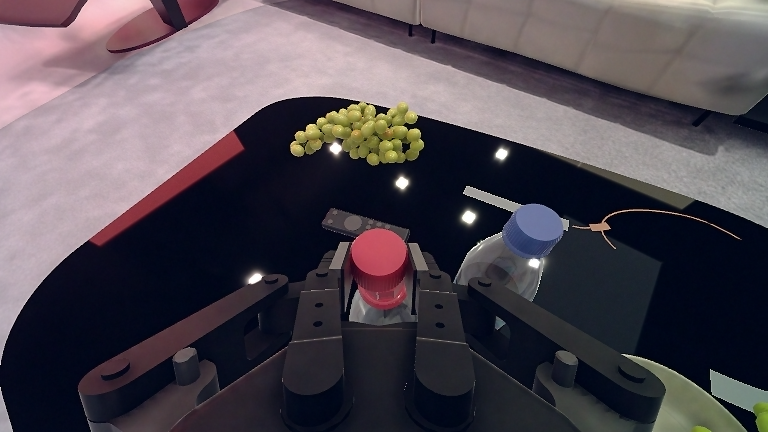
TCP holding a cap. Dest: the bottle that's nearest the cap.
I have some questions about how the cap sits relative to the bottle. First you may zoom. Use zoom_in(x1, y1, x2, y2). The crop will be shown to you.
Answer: zoom_in(320, 230, 420, 330)
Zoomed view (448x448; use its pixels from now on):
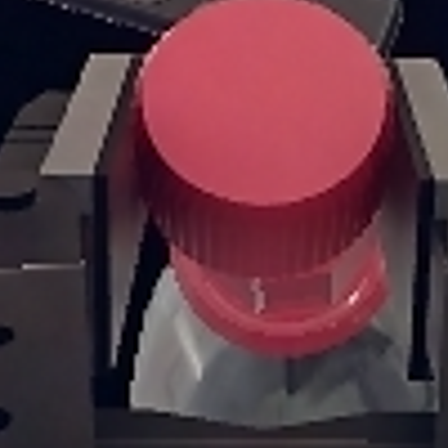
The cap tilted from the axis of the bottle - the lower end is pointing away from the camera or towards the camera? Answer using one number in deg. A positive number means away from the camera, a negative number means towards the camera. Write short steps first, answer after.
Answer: If it were straight, the cap would be seen about 24° from end-on
It's seen about 28° from end-on
Its top leans 28 - 24 = 4° away from the camera, so its lower end points towards the camera
Final answer: -4
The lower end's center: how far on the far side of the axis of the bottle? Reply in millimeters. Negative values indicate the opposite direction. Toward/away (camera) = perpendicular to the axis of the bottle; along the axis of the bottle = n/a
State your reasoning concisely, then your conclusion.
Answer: Lower end at (262, 160), bottle at (280, 187)
Gap along the axis ≈ 6.6 mm
Pushed straight on, it lands at (265, 182)
Its miss has a component of 7.7 px away from the camera
Scale that way ≈ 7.45 px/mm
Offset = 7.7 / 7.45 = 1.0 mm
Final answer: 1.0
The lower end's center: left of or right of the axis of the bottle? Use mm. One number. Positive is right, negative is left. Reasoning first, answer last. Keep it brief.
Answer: Lower end at (262, 160), bottle at (280, 187)
Gap along the axis ≈ 6.6 mm
Pushed straight on, it lands at (265, 182)
Its miss has a component of 13.5 px left
Scale that way ≈ 7.97 px/mm
Offset = 13.5 / 7.97 = 1.7 mm
Final answer: -1.7
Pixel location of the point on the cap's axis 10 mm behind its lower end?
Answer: (263, 119)
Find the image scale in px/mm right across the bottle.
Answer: 8.0
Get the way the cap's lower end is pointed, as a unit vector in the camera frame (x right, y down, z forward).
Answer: [-0.02, 0.61, 0.79]
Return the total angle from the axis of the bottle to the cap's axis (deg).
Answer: 5
